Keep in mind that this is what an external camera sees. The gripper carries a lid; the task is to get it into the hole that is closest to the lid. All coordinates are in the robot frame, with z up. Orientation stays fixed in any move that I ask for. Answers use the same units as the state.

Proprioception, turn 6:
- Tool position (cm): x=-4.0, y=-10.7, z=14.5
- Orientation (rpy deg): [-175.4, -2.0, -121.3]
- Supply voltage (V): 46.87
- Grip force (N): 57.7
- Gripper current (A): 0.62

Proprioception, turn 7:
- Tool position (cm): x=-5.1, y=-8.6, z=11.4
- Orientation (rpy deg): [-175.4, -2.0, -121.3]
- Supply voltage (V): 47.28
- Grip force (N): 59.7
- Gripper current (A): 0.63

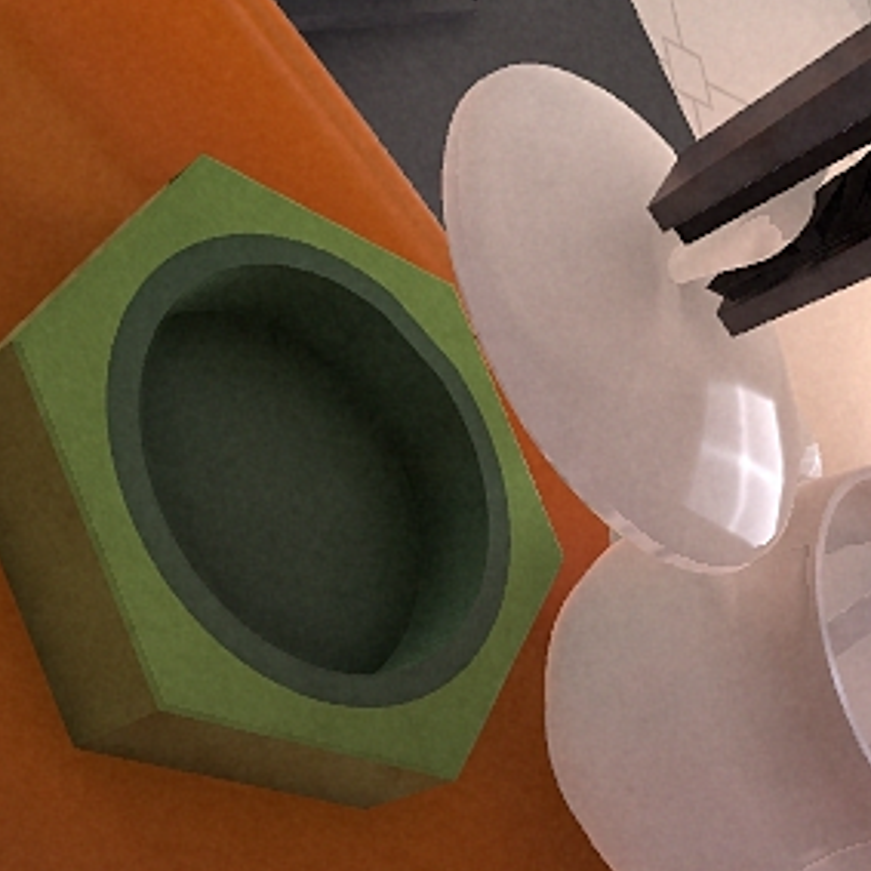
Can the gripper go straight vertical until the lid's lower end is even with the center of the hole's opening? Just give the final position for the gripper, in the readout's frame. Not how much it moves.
x=-5.1, y=-8.6, z=4.2
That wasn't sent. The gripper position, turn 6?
x=-4.0, y=-10.7, z=14.5
